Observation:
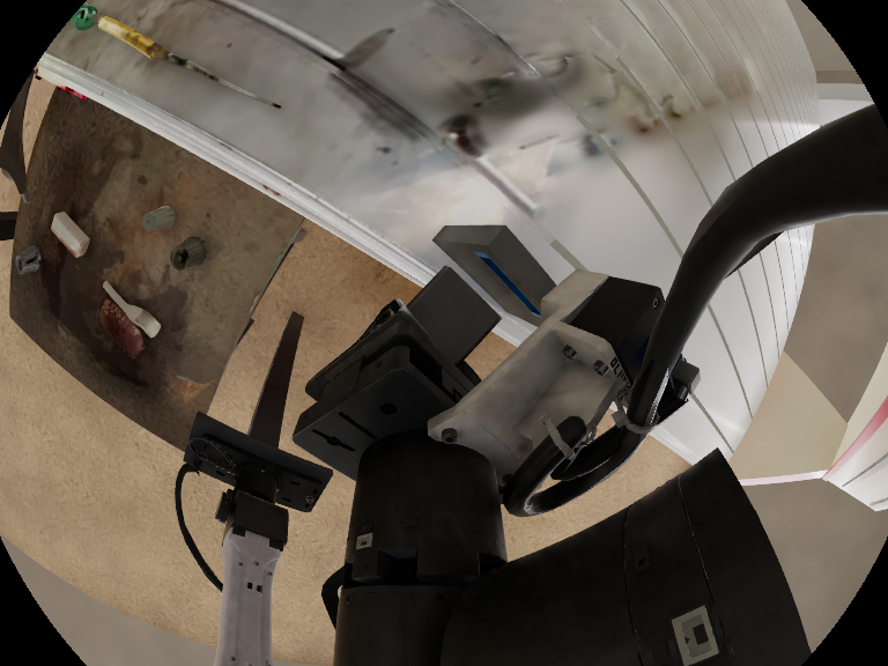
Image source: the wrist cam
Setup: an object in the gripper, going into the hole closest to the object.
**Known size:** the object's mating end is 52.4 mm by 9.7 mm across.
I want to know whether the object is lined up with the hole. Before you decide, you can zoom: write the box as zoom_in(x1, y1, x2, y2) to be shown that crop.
zoom_in(390, 190, 600, 400)
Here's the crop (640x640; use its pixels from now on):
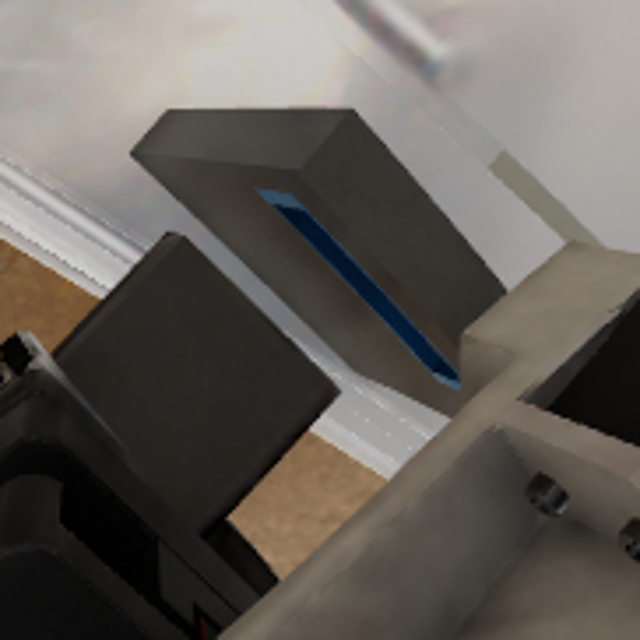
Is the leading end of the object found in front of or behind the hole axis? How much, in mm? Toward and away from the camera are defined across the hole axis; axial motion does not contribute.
Can't tell exactly from this view: somewhere between 7 mm in front and 8 mm behind. I'd look again from closer, or from another side.
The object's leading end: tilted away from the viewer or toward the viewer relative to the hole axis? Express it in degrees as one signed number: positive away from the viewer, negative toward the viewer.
0
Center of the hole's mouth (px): [374, 297]
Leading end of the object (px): [259, 312]
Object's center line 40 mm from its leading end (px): [136, 455]
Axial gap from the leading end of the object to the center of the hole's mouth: 18 mm
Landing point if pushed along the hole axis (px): [311, 250]
